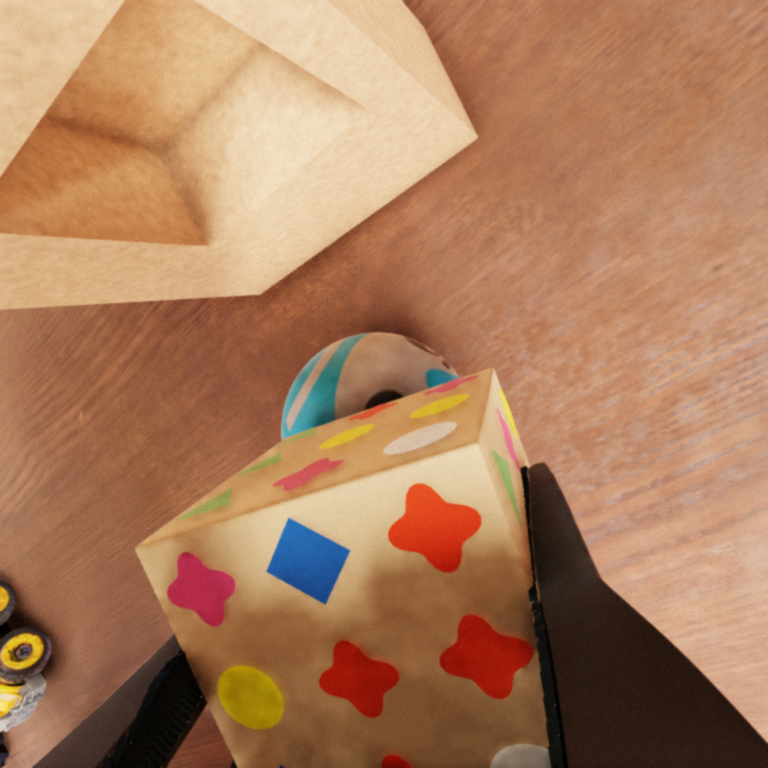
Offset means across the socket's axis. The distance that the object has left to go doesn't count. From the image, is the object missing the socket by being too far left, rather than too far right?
No
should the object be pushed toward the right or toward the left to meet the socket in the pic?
toward the left
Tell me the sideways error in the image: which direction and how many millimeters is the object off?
Right, 4.1 mm
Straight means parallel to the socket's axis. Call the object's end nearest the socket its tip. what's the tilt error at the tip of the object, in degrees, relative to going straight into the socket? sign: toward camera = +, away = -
+7°
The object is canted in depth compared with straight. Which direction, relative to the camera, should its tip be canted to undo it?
Away from the camera
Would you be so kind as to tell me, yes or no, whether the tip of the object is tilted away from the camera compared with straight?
No
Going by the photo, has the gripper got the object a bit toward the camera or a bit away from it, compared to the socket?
A bit toward the camera, 2.8 mm.
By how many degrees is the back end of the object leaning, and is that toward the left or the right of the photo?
4°, toward the left.
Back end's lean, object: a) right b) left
b
